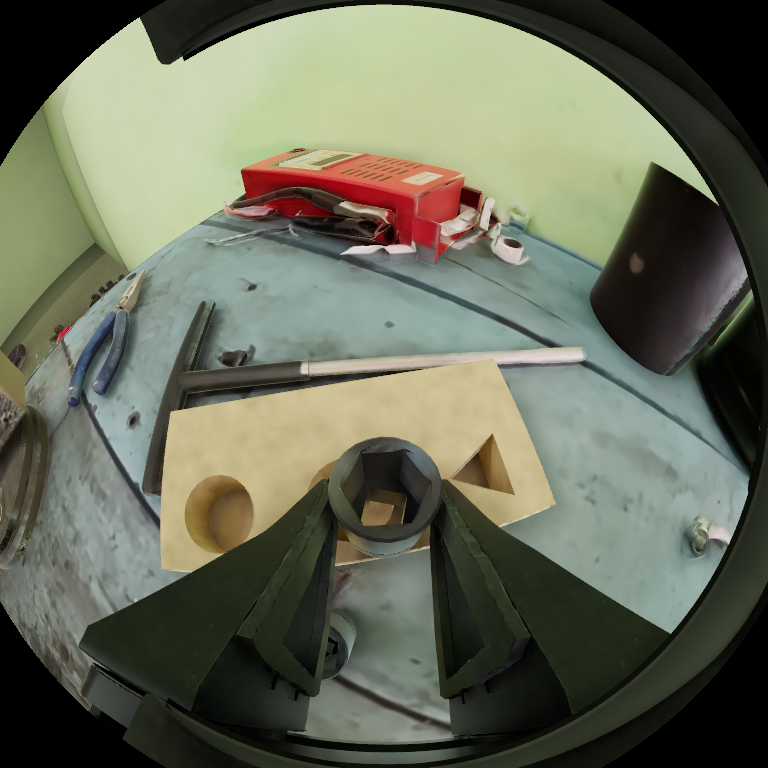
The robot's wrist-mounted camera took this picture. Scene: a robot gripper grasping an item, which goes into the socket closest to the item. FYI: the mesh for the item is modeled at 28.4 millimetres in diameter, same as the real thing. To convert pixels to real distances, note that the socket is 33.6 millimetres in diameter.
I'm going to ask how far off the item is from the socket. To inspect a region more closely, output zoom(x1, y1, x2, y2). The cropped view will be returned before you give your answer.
zoom(280, 380, 550, 650)
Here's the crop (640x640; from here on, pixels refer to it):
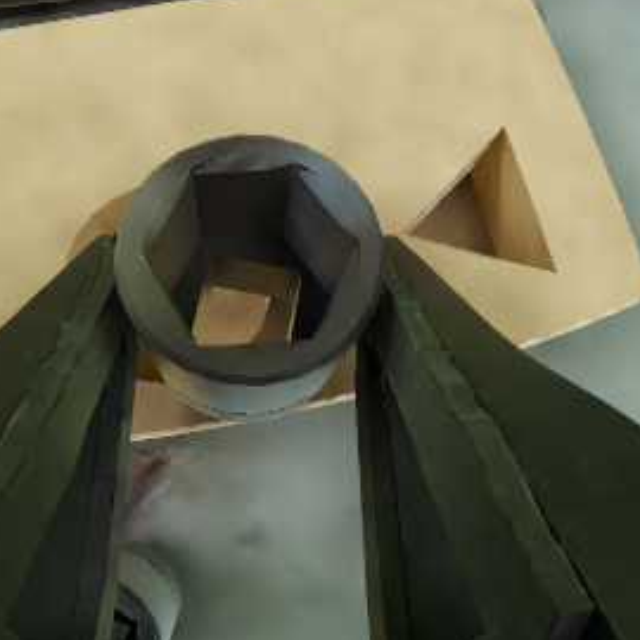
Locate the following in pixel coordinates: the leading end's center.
[245, 332]
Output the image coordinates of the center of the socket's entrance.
[165, 280]
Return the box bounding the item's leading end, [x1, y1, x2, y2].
[150, 245, 339, 423]
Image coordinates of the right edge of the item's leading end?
[340, 330]
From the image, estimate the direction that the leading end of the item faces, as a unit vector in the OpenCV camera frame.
[-0.01, 0.63, 0.78]
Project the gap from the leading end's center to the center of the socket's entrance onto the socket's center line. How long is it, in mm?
Unclear from nearly end-on: probably 0 to 9 mm. A look from the side would help.
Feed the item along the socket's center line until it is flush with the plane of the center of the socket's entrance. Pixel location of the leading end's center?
[245, 336]
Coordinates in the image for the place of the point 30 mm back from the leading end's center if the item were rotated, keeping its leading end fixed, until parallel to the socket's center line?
[248, 295]
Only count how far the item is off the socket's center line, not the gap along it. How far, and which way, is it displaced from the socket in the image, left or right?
12.8 mm right
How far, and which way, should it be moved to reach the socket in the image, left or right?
12.8 mm left
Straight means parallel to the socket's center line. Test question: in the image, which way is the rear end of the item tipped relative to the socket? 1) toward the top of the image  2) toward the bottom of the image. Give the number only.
1
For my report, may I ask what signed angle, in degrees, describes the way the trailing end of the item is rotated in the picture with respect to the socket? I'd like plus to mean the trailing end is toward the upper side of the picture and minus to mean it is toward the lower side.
+5°
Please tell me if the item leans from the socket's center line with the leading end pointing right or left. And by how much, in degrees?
0°
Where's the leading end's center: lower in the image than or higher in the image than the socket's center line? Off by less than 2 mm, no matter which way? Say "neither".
lower
